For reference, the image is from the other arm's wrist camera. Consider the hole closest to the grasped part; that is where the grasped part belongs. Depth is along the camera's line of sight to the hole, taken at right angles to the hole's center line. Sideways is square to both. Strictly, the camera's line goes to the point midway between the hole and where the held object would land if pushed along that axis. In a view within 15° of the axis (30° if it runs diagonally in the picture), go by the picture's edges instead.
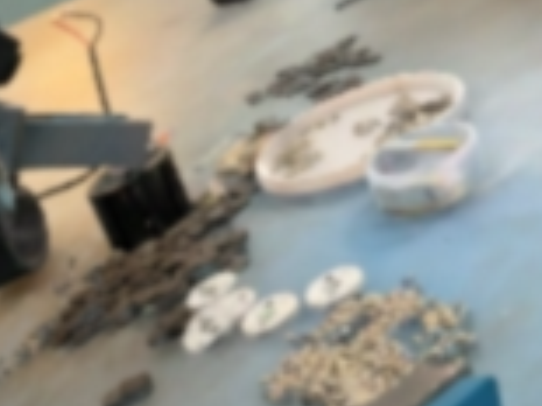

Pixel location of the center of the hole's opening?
[126, 168]
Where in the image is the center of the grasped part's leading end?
[130, 160]
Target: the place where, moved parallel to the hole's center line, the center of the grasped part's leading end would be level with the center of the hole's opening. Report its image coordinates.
[132, 164]
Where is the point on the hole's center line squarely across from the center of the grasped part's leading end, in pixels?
[124, 164]
